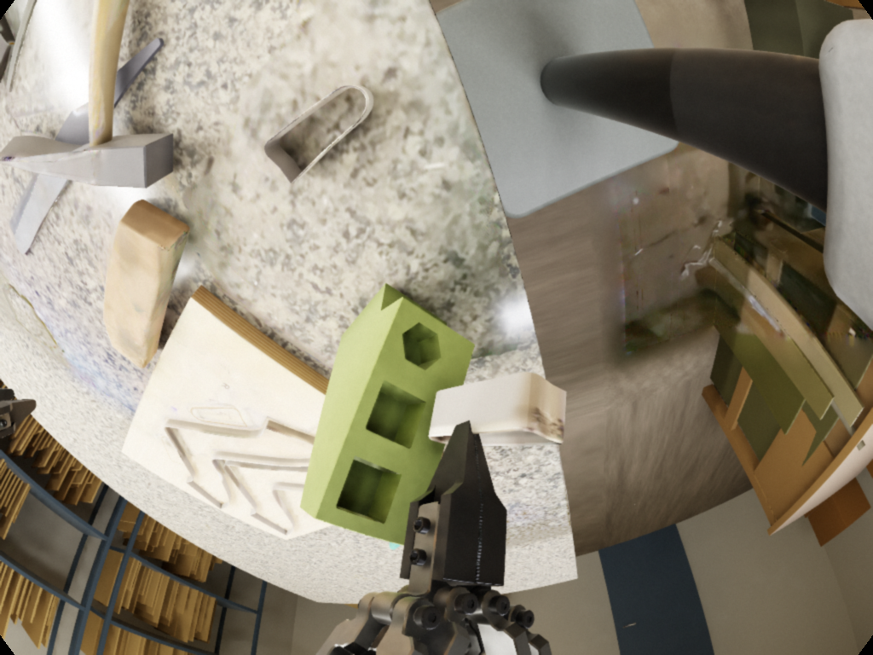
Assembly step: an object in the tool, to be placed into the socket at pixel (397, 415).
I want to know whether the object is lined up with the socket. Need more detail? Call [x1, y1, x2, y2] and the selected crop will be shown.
[300, 210, 630, 540]
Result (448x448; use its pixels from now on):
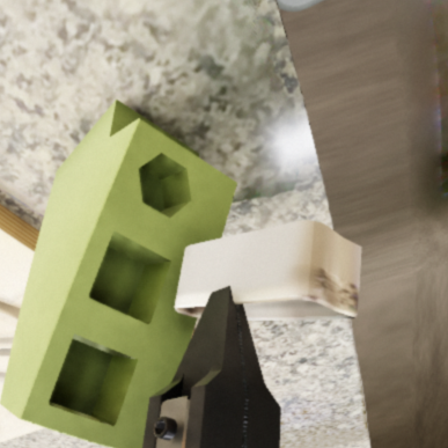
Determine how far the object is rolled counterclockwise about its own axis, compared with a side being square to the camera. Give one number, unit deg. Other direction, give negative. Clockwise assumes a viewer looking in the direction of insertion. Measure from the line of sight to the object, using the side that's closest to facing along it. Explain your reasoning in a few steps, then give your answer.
Across its leading end, its midline runs from (182, 314) to (193, 256)
Square to the camera, that would run from (190, 315) to (185, 254)
So it's rolled about 19° clockwise
Answer: -19
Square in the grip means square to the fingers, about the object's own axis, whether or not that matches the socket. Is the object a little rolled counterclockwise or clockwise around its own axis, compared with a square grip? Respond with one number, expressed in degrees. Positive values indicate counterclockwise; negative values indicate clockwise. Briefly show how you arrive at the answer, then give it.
Across its leading end, its midline runs from (182, 314) to (193, 256)
Square in the fingers, that would run from (179, 313) to (195, 257)
So it's rolled about 8° counterclockwise
Answer: 8
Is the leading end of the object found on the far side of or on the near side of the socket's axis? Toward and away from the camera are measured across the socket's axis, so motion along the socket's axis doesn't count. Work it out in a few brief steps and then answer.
Leading end at (188, 285), socket at (131, 278)
Gap along the axis ≈ 9.1 mm
Pushed straight in, it lands at (172, 286)
Its miss has a component of 40.0 px to the far side
Scale that way ≈ 2.6 px/mm
Offset = 40.0 / 2.6 = 15.4 mm
Answer: Far side
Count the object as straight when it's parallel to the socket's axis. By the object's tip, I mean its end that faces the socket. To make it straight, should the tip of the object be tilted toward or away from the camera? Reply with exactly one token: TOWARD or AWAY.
AWAY
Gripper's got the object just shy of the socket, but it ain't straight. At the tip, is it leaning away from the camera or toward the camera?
Toward
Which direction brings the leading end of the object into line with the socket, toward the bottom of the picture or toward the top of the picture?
Up
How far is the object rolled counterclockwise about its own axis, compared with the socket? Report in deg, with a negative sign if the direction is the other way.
7
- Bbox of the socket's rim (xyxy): [88, 230, 171, 325]
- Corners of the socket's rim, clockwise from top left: (113, 230), (171, 261), (149, 325), (88, 297)
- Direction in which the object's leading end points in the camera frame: [-0.66, 0.23, 0.72]
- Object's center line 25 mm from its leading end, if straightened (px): (238, 280)
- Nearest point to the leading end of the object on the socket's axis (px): (145, 277)
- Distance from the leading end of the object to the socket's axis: 15.8 mm
